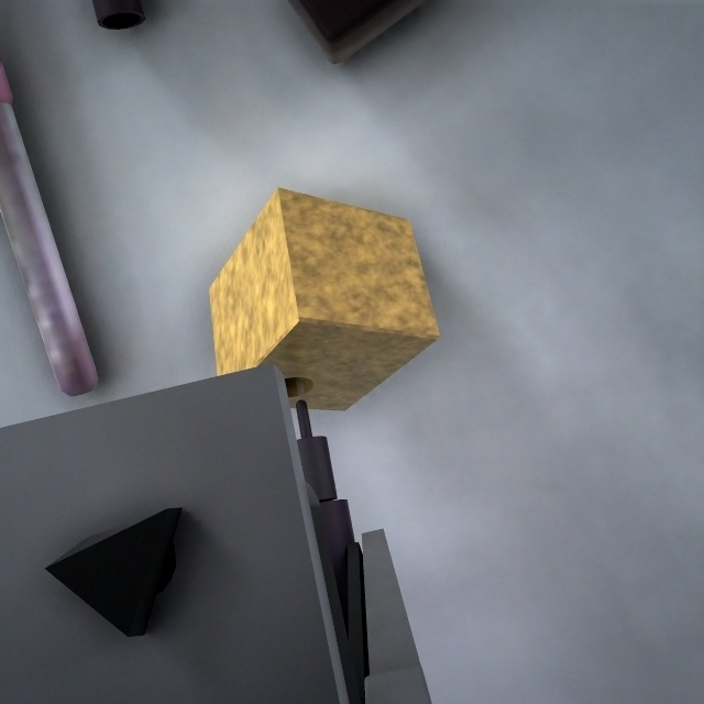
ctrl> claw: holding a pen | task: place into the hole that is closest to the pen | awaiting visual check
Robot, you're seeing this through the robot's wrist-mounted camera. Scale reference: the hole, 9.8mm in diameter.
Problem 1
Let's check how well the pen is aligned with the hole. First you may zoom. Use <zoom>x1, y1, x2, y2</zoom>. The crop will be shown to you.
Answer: <zoom>210, 370, 400, 560</zoom>
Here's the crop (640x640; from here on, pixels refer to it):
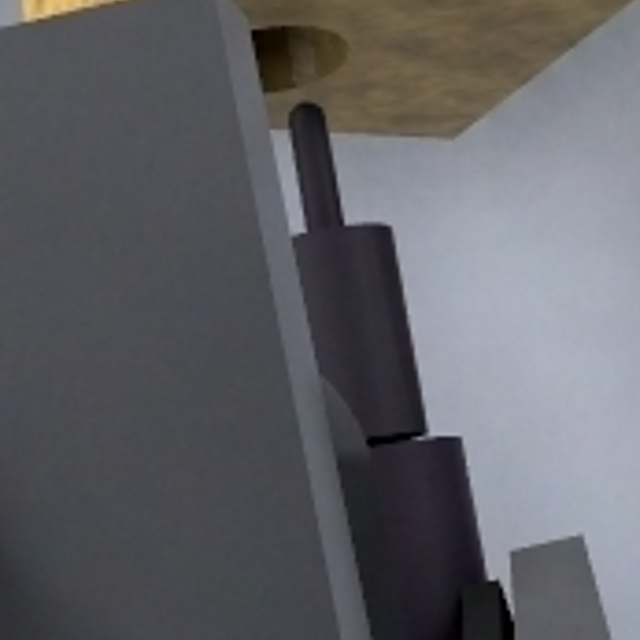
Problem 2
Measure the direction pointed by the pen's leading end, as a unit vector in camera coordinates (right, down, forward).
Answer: [-0.19, -0.94, 0.28]
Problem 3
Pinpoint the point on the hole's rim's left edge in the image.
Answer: (184, 74)
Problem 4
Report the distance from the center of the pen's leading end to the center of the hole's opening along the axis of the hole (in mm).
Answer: 2.9 mm
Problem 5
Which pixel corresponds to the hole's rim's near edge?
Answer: (262, 28)
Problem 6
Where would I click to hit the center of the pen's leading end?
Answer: (303, 102)
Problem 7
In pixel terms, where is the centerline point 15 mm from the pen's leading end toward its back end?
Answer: (347, 356)
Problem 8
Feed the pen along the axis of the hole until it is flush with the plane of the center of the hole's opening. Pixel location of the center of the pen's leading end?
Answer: (297, 57)
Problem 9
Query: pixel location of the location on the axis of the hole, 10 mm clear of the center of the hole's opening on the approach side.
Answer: (291, 220)
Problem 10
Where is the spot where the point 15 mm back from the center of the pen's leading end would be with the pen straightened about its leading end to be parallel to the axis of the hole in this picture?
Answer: (341, 349)
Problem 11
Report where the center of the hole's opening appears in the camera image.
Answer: (267, 61)
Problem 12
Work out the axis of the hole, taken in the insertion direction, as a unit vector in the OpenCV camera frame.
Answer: [-0.17, -0.89, 0.43]
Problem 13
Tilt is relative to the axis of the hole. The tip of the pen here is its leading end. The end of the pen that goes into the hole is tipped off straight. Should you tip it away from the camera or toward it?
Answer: away
